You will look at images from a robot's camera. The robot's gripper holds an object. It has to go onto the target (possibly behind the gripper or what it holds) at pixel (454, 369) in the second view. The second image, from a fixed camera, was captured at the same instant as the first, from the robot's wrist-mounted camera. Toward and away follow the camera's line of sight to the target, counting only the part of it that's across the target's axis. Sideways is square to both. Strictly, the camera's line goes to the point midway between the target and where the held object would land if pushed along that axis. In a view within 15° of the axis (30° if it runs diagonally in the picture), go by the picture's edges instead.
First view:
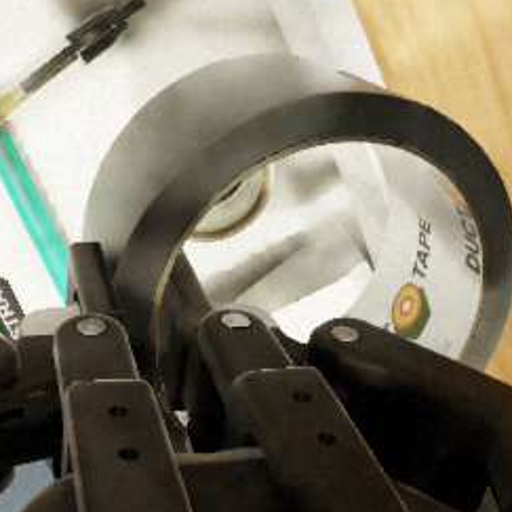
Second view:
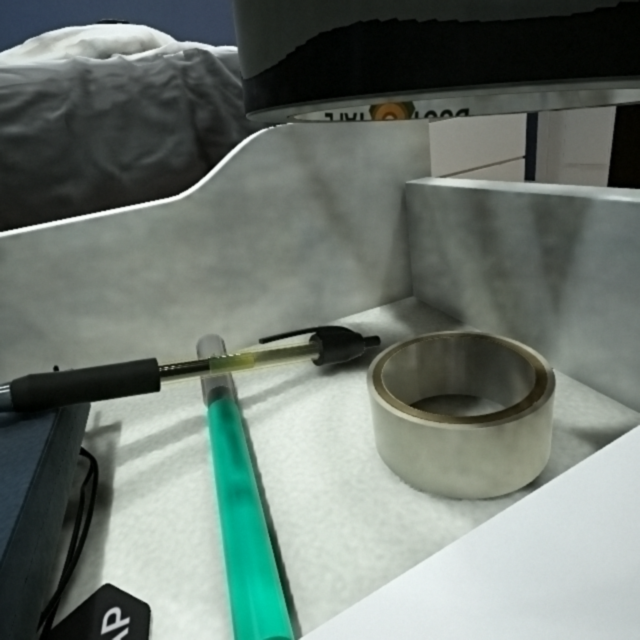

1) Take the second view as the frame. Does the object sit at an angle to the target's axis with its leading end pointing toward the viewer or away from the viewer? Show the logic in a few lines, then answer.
If it were straight, the object would be seen about 89° from end-on
It's seen about 91° from end-on
Its rear end leans 91 - 89 = 2° away from the viewer, so its leading end points toward the viewer
Final answer: toward
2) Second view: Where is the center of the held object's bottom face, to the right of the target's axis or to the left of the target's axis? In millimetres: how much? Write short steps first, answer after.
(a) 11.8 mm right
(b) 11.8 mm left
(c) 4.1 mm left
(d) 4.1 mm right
Leading end at (464, 113), target at (454, 369)
Gap along the axis ≈ 62.6 mm
Pushed straight on, it lands at (469, 355)
Its miss has a component of 15.4 px to the right
Scale that way ≈ 3.79 px/mm
Offset = 15.4 / 3.79 = 4.1 mm
Final answer: d
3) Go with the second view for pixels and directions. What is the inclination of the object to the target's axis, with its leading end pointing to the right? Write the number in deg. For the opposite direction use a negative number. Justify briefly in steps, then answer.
Leading end at (464, 113)
10 mm back along its center line: (468, 62)
If it were straight, that would be at (463, 62)
The difference has a component of 5.2 px to the right
At about 5.05 px/mm, that's 5.2 / 5.05 = 1.0 mm
Its rear end leans asin(1.0 / 10) = 6° that way, so its leading end points to the left
Final answer: -6
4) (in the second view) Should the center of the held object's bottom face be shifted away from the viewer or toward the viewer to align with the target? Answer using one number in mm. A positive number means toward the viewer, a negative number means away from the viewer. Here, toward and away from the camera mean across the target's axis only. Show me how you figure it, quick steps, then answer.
The second view: leading end at (464, 113), target at (454, 369)
The first view: leading end at (261, 233), target at (206, 178)
Let g be the gap along the axis, d the offset away from the second view's camera, and s the offset to the right in the second view
s ≈ 4.1 mm
In the second view it looks 56.8 mm out along the axis: 0.84 g + 0.54 d - 0.01 s = 56.8
In the first view it looks 19.3 mm out along the axis: 0.37 g - 0.76 d + 0.54 s = 19.3
Solving: g = 62.5 mm, d = 8.0 mm
Final answer: 8.0
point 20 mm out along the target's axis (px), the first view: (215, 199)
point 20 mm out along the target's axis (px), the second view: (451, 302)
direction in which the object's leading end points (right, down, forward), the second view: [0.05, 0.91, 0.41]
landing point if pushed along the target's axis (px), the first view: (223, 160)
